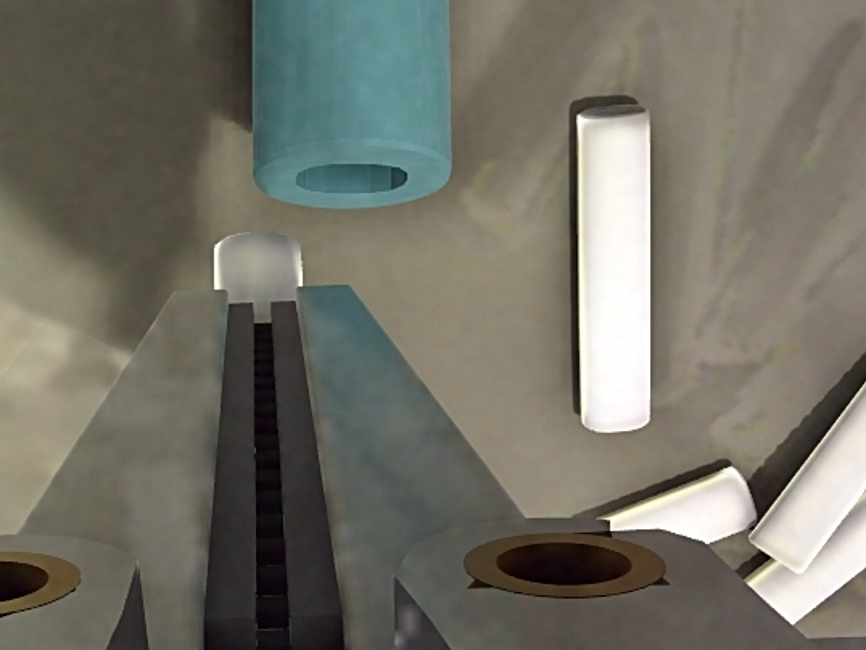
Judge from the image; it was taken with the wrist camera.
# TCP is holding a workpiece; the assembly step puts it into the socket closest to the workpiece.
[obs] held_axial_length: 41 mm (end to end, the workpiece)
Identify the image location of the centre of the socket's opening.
(351, 179)
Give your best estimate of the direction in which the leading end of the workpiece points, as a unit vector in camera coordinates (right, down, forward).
[-0.03, -0.94, 0.35]
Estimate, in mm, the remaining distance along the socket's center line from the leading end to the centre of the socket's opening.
8 mm
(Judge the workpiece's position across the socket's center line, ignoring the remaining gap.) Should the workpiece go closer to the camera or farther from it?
Farther
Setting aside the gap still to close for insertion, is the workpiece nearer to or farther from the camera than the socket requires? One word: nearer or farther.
nearer
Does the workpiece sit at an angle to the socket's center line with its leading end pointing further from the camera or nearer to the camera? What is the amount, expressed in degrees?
14 degrees further
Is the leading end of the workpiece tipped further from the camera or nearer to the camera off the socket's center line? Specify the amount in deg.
14 degrees further
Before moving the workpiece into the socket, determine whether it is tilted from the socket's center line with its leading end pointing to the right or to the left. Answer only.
left
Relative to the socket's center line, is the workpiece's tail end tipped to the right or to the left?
right
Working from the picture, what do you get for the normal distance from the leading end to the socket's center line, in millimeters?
10
